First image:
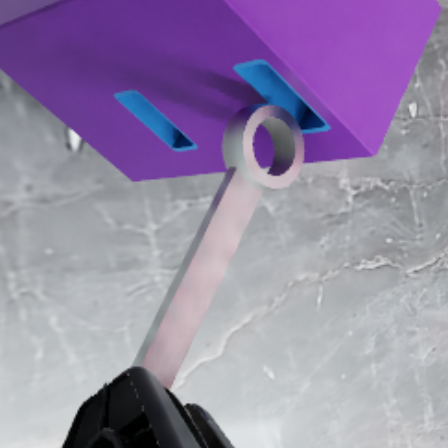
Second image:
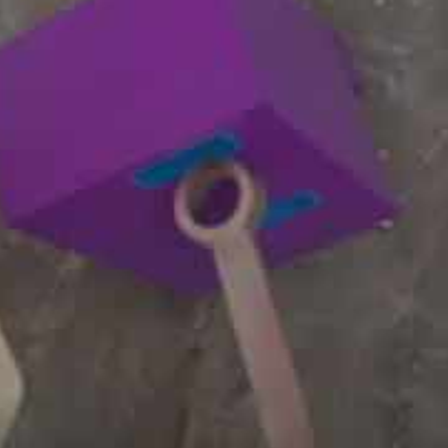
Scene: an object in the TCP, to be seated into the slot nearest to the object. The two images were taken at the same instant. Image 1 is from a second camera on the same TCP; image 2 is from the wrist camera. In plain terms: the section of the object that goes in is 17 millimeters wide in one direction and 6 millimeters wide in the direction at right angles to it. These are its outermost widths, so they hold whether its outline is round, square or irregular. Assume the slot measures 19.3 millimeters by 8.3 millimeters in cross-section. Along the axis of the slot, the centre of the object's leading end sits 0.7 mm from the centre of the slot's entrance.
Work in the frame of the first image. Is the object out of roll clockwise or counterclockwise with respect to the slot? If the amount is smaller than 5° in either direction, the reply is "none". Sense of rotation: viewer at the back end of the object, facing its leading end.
none
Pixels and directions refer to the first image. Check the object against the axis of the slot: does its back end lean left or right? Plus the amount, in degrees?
1° right
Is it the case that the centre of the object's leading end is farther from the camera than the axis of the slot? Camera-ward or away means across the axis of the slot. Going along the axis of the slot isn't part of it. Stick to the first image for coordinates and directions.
Yes
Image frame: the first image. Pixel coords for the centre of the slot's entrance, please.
[282, 98]
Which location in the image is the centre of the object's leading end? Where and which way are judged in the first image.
[280, 112]
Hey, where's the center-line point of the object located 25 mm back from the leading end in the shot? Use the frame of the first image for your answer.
[229, 219]
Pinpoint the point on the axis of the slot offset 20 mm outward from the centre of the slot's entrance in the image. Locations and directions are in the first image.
[239, 182]
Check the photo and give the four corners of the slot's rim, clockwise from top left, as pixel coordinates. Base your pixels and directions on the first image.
[236, 69], [265, 62], [327, 126], [297, 130]
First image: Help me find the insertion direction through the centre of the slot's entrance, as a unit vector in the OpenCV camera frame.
[0.44, -0.82, 0.37]
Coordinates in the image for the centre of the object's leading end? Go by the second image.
[207, 162]
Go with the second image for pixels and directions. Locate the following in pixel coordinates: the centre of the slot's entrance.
[185, 161]
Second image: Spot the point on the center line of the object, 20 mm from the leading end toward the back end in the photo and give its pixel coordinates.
[237, 259]
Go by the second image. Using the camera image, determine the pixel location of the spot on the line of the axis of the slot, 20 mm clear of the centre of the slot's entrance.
[212, 259]
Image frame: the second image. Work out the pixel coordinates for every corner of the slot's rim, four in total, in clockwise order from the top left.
[131, 175], [220, 133], [239, 146], [153, 187]
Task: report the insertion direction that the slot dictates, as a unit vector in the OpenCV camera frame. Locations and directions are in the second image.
[-0.24, -0.82, 0.52]
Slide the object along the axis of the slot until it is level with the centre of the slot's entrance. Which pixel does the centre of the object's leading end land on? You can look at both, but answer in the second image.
[206, 158]
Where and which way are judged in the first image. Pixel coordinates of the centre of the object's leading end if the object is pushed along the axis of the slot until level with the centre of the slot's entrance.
[281, 110]
